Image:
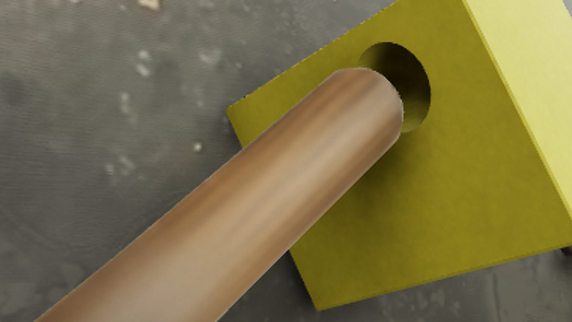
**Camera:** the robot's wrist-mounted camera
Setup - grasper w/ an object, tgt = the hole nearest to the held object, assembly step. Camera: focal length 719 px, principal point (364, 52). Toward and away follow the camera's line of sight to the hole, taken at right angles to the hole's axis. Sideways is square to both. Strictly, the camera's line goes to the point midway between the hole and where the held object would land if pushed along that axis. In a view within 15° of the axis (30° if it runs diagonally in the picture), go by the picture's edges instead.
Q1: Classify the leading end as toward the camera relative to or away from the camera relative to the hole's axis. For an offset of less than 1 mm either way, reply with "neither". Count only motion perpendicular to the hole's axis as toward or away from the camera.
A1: Away
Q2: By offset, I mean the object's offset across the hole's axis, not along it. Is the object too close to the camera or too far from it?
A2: Too far
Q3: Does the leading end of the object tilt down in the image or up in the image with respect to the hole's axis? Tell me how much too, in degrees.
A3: Up, 15°
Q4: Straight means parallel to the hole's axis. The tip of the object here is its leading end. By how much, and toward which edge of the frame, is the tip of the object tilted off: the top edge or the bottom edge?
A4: 15° toward the top edge
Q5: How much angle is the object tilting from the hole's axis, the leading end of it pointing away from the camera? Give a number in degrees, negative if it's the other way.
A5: -8
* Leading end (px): (374, 97)
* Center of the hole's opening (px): (391, 87)
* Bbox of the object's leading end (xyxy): [344, 64, 406, 129]
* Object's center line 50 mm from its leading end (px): (228, 230)
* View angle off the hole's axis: 39°
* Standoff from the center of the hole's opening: 3.3 mm
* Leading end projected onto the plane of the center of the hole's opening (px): (382, 94)
